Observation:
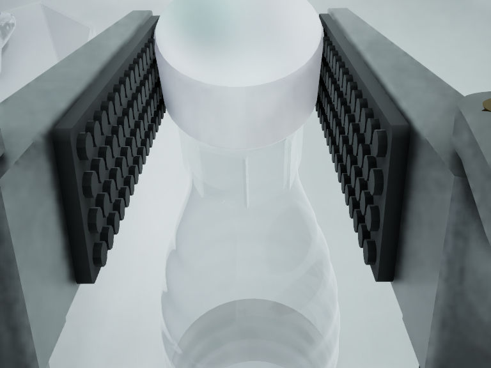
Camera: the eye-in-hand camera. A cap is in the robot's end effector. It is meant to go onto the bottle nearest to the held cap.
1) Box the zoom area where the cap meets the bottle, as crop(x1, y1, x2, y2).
crop(90, 0, 330, 240)
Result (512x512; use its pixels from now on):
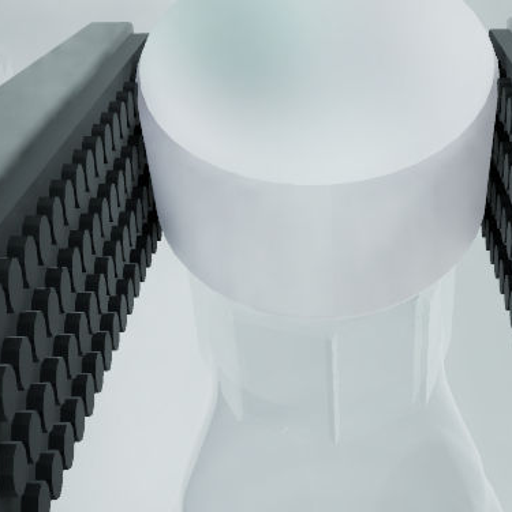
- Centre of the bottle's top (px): (320, 245)
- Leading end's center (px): (321, 204)
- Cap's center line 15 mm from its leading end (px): (317, 89)
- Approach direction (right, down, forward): [0.02, 0.68, 0.73]
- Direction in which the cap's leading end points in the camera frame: [0.01, 0.59, 0.81]
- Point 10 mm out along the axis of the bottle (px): (318, 166)
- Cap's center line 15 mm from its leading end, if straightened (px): (317, 77)
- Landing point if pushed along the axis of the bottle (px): (322, 229)
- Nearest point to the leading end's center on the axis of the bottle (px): (320, 220)

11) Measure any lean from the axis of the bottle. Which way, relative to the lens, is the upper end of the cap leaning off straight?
Toward the lens

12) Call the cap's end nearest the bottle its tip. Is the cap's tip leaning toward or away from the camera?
It's leaning away from the camera.

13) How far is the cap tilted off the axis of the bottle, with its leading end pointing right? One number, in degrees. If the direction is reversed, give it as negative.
0.0

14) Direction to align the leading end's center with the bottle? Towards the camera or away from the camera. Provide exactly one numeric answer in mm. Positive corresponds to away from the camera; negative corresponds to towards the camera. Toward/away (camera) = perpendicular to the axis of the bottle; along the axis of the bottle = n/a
-3

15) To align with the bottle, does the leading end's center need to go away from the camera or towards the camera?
Towards
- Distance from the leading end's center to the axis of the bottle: 3 mm
